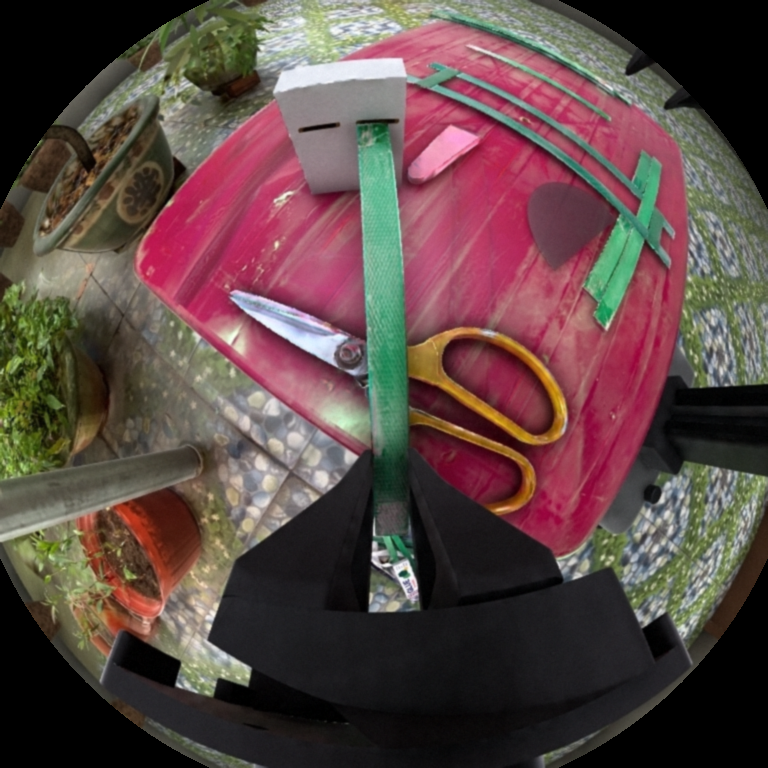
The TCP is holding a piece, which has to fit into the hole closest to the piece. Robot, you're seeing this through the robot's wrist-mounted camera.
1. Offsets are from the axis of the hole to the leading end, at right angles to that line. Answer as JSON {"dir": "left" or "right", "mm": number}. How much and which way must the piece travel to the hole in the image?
{"dir": "right", "mm": 3}

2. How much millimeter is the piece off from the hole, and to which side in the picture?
3 mm to the left

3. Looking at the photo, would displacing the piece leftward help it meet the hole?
No

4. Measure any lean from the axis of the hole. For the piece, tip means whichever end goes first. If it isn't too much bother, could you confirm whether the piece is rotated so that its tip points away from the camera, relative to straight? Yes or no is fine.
No
